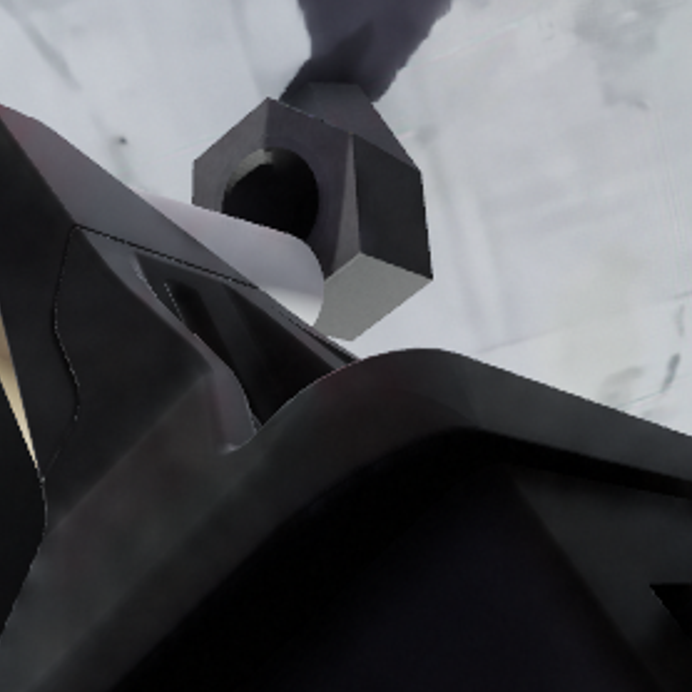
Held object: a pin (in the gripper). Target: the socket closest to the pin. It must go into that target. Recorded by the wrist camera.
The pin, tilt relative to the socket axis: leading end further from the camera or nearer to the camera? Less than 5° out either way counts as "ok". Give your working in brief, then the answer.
If it were straight, the pin would be seen about 32° from end-on
It's seen about 29° from end-on
Its back end leans 32 - 29 = 3° nearer to the camera, so its leading end points further from the camera
=> ok
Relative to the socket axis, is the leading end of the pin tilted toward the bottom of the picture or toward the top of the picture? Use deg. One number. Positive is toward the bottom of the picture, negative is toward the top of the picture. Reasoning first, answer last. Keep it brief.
Leading end at (277, 287)
10 mm back along its center line: (250, 282)
If it were straight, that would be at (248, 279)
The difference has a component of 1.6 px toward the bottom of the picture
At about 5.8 px/mm, that's 1.6 / 5.8 = 0.3 mm
Its back end leans asin(0.3 / 10) = 2° that way, so its leading end points toward the top of the picture
=> -2
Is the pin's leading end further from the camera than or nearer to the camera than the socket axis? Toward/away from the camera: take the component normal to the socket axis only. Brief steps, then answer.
Leading end at (277, 287), socket at (268, 202)
Gap along the axis ≈ 3.2 mm
Pushed straight in, it lands at (285, 289)
Its miss has a component of 39.0 px nearer to the camera
Scale that way ≈ 4.36 px/mm
Offset = 39.0 / 4.36 = 8.9 mm
=> nearer
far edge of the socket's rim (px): (225, 189)
